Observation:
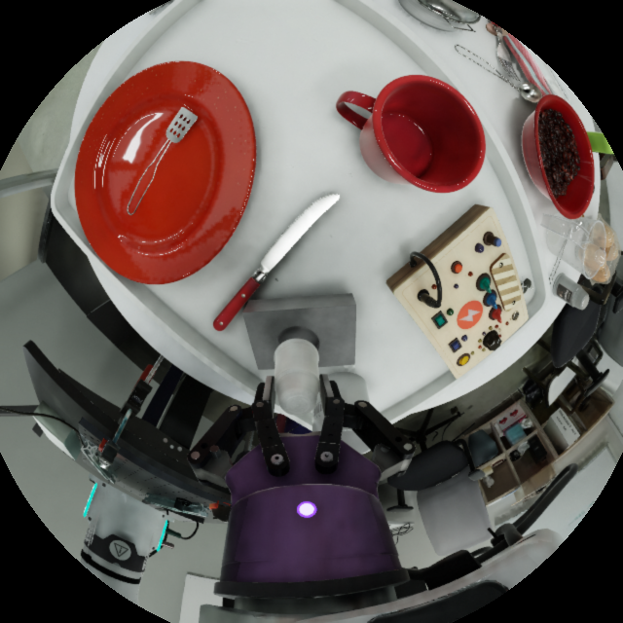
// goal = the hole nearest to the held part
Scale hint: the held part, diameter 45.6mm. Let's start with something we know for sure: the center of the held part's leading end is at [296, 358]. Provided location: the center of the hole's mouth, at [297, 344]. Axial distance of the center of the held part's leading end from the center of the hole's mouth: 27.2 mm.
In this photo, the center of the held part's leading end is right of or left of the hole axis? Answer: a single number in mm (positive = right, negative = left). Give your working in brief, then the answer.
Leading end at [296, 358], hole at [297, 344]
Gap along the axis ≈ 27.2 mm
Pushed straight in, it lands at [297, 342]
Its miss has a component of 0.3 px left
Scale that way ≈ 0.9 px/mm
Offset = 0.3 / 0.9 = 0.3 mm
Answer: -0.3
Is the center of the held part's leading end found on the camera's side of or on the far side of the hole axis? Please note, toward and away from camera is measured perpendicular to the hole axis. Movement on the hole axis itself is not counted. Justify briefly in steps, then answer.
Leading end at [296, 358], hole at [297, 344]
Gap along the axis ≈ 27.2 mm
Pushed straight in, it lands at [297, 342]
Its miss has a component of 2.4 px towards the camera
Scale that way ≈ 0.71 px/mm
Offset = 2.4 / 0.71 = 3.4 mm
Answer: camera's side
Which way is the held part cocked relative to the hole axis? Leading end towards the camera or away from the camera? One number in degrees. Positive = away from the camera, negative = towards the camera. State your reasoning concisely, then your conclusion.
If it were straight, the held part would be seen about 41° from end-on
It's seen about 32° from end-on
Its tail end leans 41 - 32 = 9° towards the camera, so its leading end points away from the camera
Answer: 9
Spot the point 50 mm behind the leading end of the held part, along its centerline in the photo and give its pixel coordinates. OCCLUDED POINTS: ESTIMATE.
[297, 389]
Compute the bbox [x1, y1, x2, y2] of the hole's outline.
[276, 326, 319, 360]
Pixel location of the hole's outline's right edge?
[319, 346]
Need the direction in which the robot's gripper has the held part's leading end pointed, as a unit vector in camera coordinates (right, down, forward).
[-0.07, -0.35, 0.94]
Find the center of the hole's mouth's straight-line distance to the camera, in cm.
26.3 cm
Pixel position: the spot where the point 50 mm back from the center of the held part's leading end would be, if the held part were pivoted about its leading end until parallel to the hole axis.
[293, 395]
